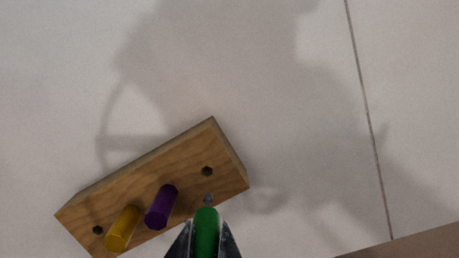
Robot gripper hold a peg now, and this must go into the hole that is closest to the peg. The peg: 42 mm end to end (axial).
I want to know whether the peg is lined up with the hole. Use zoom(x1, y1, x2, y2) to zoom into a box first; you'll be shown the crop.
zoom(160, 148, 270, 258)
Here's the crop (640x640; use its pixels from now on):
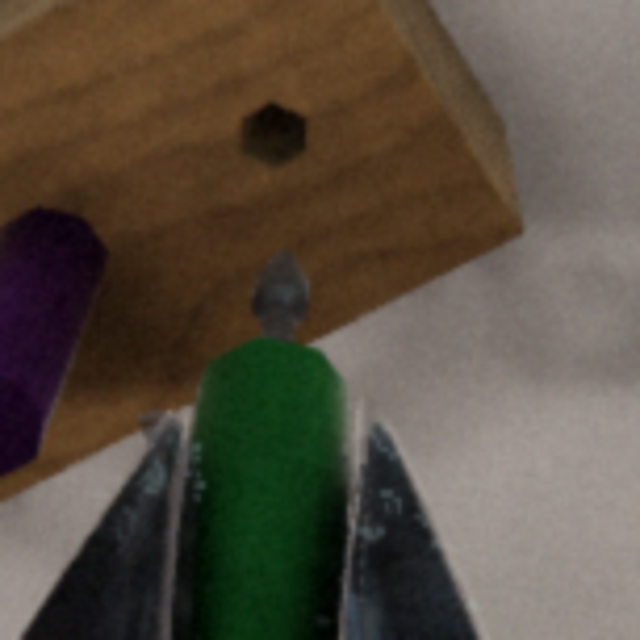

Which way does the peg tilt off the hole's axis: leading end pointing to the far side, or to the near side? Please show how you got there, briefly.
Leading end at (284, 256)
30 mm back along its center line: (258, 552)
If it were straight, that would be at (255, 505)
The difference has a component of 48.8 px to the far side
At about 12.64 px/mm, that's 48.8 / 12.64 = 3.9 mm
Its rear end leans asin(3.9 / 30) = 7° that way, so its leading end points to the near side
=> near side

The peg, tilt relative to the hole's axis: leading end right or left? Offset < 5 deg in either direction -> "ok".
ok
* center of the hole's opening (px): (273, 136)
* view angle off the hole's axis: 27 deg
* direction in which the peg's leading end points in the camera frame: [-0.02, -0.42, 0.91]
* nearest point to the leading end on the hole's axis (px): (256, 250)
